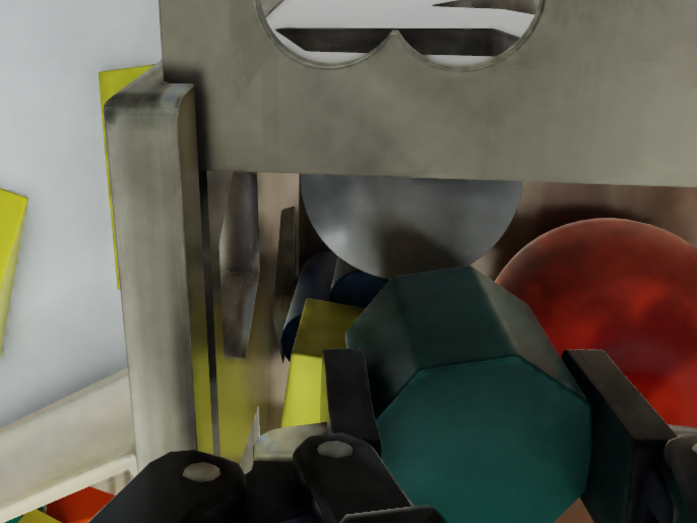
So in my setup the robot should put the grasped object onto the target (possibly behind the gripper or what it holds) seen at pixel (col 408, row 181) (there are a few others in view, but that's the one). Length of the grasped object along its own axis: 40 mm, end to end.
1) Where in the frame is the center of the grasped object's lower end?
[439, 351]
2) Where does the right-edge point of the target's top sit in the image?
[523, 179]
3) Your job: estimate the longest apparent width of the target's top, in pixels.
224 px
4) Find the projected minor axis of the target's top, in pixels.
207 px
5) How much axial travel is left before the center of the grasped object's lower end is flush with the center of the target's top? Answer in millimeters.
31.5 mm
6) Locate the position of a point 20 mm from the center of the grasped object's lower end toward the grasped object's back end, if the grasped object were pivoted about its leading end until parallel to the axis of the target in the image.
[441, 403]
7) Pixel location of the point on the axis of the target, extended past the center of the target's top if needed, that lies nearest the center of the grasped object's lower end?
[406, 231]
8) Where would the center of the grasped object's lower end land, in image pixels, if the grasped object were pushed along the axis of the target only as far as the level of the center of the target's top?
[438, 288]
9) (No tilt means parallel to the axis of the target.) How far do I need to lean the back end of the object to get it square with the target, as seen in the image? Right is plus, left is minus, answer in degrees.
-8°
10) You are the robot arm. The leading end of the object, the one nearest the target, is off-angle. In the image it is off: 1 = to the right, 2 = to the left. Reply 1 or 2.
2
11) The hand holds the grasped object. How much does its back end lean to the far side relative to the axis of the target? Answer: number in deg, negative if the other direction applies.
-2
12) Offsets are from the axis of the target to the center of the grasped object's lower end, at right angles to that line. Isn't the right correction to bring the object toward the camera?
Yes
